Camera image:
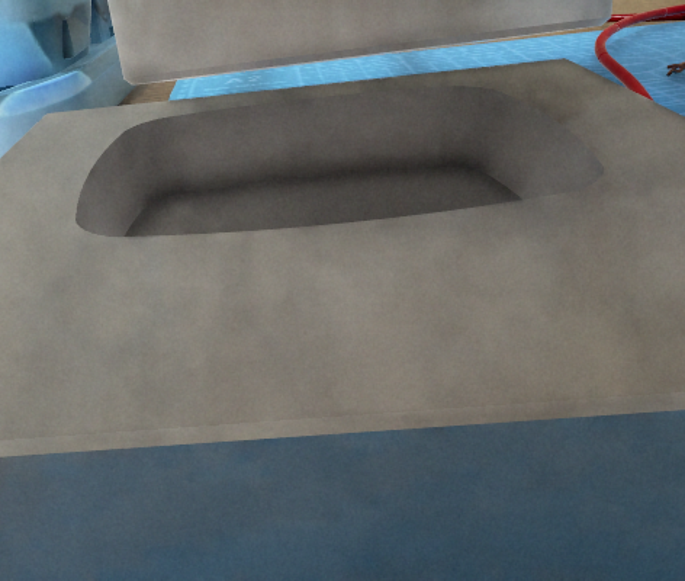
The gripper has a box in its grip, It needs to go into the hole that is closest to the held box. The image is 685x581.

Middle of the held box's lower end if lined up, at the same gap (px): (315, 81)
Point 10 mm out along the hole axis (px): (315, 87)
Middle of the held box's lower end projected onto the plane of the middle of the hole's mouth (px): (346, 117)
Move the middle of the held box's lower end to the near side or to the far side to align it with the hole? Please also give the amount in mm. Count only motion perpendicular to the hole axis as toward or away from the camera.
Near side, 15.2 mm
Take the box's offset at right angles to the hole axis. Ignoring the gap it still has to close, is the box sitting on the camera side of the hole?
No
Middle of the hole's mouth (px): (318, 145)
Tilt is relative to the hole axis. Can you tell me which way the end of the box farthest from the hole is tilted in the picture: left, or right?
Left
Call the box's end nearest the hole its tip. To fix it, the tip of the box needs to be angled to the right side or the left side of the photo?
It needs to be angled to the left side.
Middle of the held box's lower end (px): (344, 58)
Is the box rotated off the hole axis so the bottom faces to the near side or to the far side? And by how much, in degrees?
Near side, 12 deg
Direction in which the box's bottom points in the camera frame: [0.12, 0.94, 0.33]
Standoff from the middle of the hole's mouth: 11.0 mm
